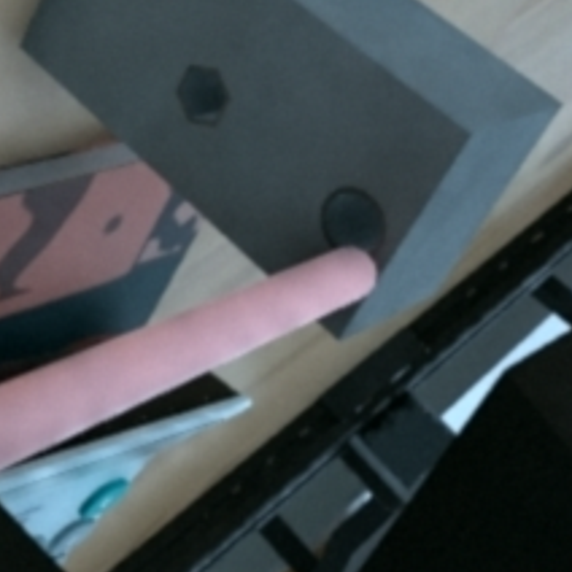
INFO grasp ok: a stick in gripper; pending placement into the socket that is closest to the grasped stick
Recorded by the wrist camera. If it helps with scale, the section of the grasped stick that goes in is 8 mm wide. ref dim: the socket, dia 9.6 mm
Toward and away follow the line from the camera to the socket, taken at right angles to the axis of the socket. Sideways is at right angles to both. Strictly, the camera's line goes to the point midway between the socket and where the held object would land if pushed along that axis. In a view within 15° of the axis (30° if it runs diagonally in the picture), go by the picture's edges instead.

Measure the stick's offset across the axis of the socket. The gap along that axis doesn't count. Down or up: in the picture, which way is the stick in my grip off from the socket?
down

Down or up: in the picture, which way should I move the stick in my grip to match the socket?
up
